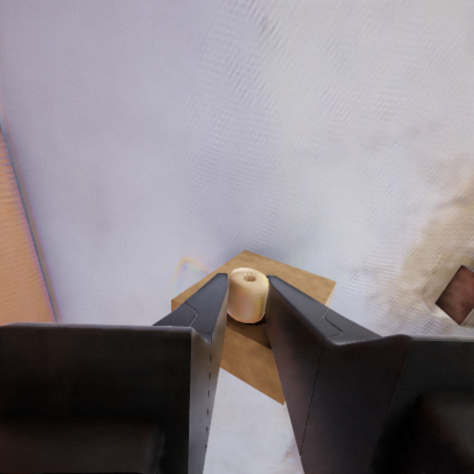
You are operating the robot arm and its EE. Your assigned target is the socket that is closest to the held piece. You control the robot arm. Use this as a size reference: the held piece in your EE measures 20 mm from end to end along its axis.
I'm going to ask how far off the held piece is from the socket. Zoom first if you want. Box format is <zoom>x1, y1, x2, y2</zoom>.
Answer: <zoom>180, 250, 290, 360</zoom>
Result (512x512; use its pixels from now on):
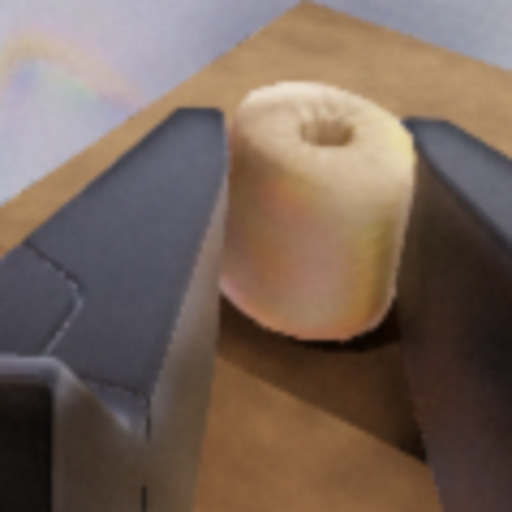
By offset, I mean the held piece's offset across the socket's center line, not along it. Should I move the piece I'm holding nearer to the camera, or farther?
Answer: I should move it farther.
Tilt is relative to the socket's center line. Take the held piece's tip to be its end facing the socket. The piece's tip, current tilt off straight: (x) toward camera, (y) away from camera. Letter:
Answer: y
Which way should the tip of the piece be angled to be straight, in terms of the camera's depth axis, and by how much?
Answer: Toward the camera, 16°
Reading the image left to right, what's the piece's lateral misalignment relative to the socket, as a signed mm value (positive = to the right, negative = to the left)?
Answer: -1.8 mm
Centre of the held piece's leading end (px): [299, 278]
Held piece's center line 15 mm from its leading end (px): [318, 168]
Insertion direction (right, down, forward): [-0.09, 0.91, 0.40]
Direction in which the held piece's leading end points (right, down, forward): [-0.08, 0.76, 0.64]
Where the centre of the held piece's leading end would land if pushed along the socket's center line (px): [294, 316]
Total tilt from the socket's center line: 16°
